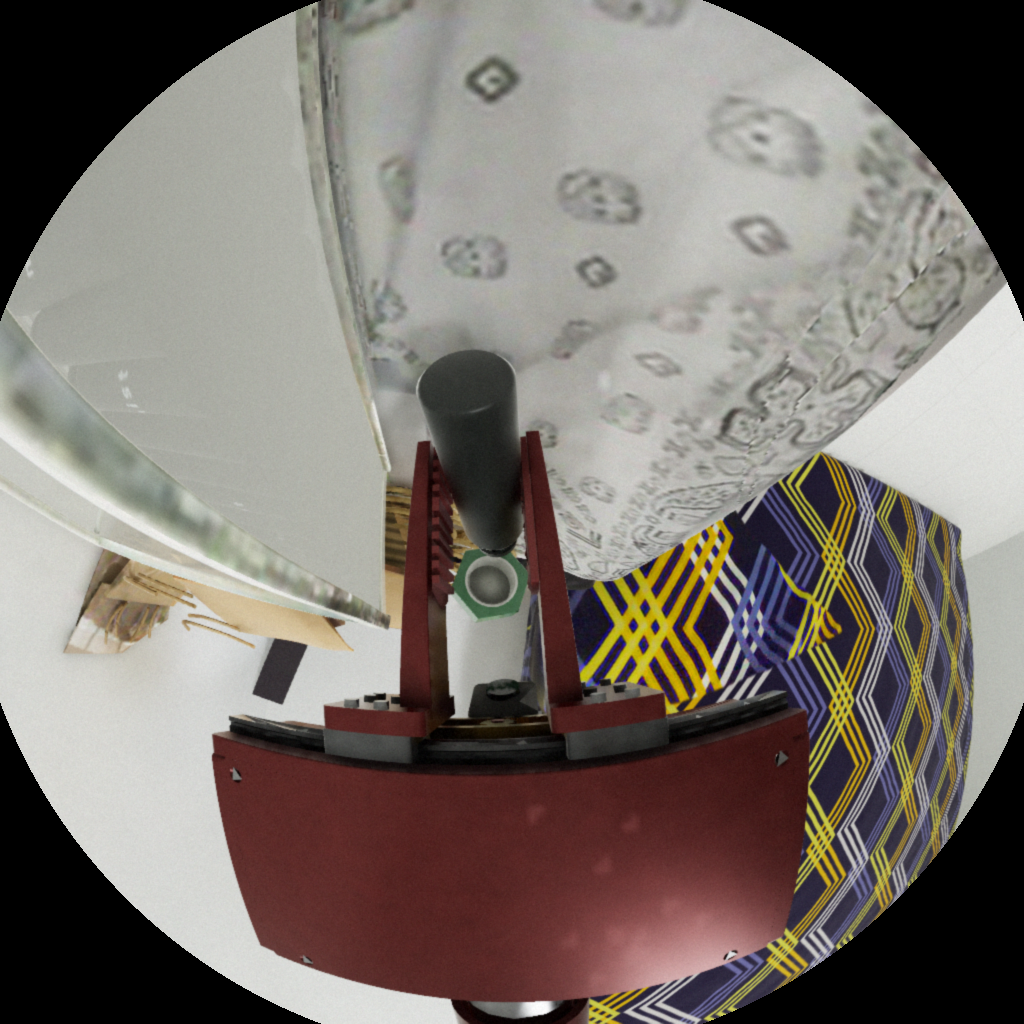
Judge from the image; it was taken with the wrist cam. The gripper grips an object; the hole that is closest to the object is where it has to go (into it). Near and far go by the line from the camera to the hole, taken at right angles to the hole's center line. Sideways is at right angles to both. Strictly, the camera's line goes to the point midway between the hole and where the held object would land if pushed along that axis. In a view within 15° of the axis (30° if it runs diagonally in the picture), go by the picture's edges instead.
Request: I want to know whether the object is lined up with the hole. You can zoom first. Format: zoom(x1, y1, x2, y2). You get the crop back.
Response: zoom(400, 370, 640, 610)
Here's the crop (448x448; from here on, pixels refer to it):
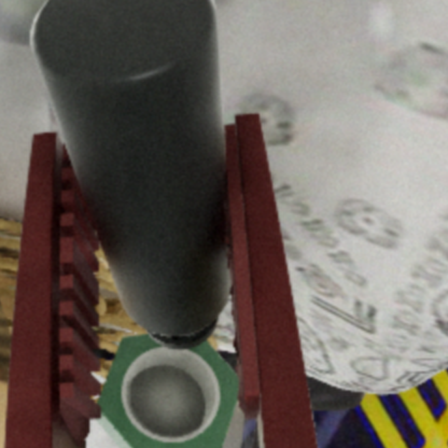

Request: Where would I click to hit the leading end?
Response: (181, 316)

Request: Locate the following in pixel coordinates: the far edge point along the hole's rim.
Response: (190, 355)

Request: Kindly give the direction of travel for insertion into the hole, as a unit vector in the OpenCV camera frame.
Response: [-0.17, 0.38, 0.91]

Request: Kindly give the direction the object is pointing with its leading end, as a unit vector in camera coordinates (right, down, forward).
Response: [0.06, 0.49, 0.87]

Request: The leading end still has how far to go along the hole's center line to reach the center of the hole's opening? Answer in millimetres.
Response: Unclear when looking along the axis: about 30 to 50 mm. A look from the side would help.

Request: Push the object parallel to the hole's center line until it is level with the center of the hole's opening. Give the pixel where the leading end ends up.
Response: (163, 357)

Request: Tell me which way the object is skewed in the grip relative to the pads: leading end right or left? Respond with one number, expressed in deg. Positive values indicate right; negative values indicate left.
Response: 0.0

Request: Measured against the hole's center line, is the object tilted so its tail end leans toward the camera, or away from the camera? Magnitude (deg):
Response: Away, 0.2 degrees

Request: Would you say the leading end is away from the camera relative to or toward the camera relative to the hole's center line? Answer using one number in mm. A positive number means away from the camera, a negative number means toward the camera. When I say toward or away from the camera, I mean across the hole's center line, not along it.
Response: 8.1

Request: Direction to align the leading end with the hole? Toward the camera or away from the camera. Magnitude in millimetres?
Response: Toward, 8.1 mm

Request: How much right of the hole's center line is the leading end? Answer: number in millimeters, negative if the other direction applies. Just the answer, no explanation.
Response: -6.2

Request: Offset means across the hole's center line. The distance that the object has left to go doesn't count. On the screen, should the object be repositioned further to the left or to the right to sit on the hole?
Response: It should be repositioned further to the right.
